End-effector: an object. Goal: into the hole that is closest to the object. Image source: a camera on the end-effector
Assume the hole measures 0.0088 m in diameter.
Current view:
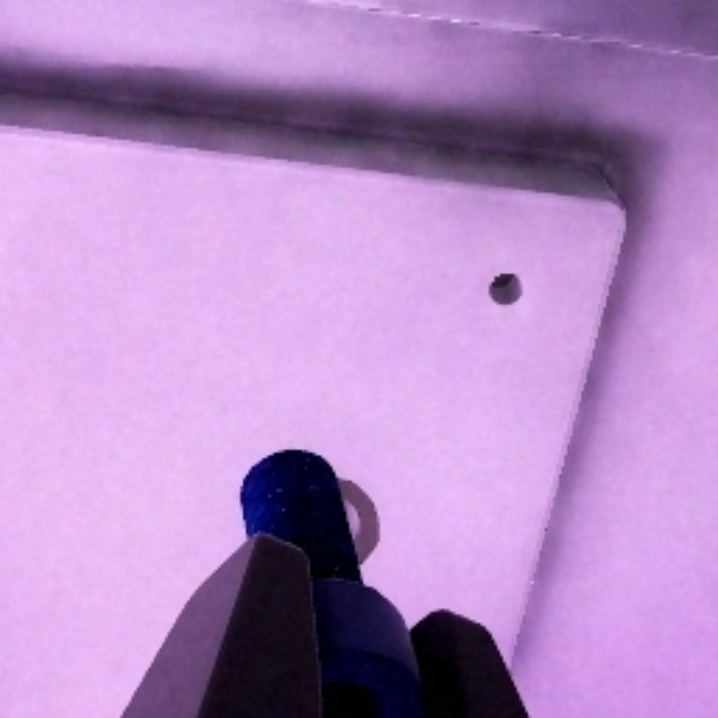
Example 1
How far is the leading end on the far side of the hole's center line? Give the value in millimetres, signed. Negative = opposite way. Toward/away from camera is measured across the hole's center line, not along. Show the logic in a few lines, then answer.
Leading end at (288, 486), hole at (317, 528)
Gap along the axis ≈ 30.4 mm
Pushed straight in, it lands at (256, 323)
Its miss has a component of 213.6 px nearer to the camera
Scale that way ≈ 8.74 px/mm
Offset = 213.6 / 8.74 = 24.4 mm
Final answer: -24.4
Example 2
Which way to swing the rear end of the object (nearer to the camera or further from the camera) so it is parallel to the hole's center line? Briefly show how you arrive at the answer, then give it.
If it were straight, the object would be seen about 32° from end-on
It's seen about 35° from end-on
Its rear end leans 35 - 32 = 3° further from the camera, so its leading end points nearer to the camera
Final answer: nearer
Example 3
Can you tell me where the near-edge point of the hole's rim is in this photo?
(309, 492)
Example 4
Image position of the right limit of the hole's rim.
(359, 520)
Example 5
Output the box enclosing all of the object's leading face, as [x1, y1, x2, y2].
[238, 444, 337, 527]
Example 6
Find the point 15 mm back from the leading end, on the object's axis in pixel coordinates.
(309, 599)
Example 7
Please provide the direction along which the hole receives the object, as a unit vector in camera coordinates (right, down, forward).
[-0.10, -0.42, 0.90]
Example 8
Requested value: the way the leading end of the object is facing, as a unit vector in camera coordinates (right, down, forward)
[-0.11, -0.47, 0.88]
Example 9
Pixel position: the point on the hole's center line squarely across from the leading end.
(357, 715)
